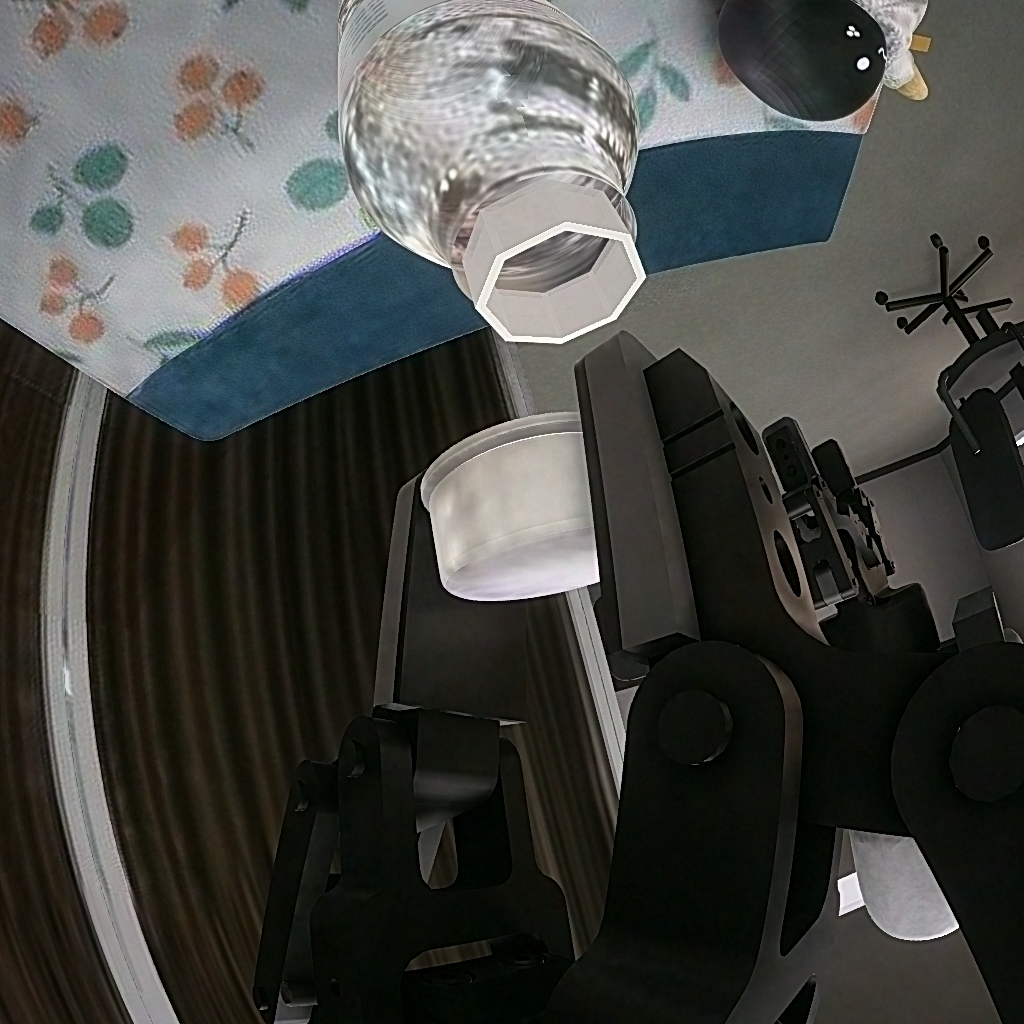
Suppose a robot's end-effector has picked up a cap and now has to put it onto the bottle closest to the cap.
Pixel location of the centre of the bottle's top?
[563, 290]

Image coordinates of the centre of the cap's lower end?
[534, 474]

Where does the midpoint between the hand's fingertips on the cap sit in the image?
[545, 479]

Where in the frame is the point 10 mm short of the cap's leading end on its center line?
[550, 543]

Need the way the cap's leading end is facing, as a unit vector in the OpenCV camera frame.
[-0.19, -0.91, 0.36]

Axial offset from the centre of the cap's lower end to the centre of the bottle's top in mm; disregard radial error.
23.0 mm

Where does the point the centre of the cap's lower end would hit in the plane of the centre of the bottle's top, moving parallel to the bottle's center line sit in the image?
[497, 346]

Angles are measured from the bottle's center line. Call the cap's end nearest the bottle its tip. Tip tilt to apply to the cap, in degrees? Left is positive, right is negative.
+2°

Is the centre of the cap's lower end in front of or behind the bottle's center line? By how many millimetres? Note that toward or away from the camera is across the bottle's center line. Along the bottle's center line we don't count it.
7.7 mm behind

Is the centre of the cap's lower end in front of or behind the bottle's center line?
behind

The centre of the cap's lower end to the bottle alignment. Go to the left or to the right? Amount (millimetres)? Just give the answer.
12.3 mm right

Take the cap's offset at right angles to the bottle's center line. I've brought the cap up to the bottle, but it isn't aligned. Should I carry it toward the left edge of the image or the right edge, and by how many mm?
The right edge, 12.3 mm

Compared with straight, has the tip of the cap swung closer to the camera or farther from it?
farther

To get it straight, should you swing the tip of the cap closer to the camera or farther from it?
closer

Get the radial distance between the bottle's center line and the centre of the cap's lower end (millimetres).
14.5
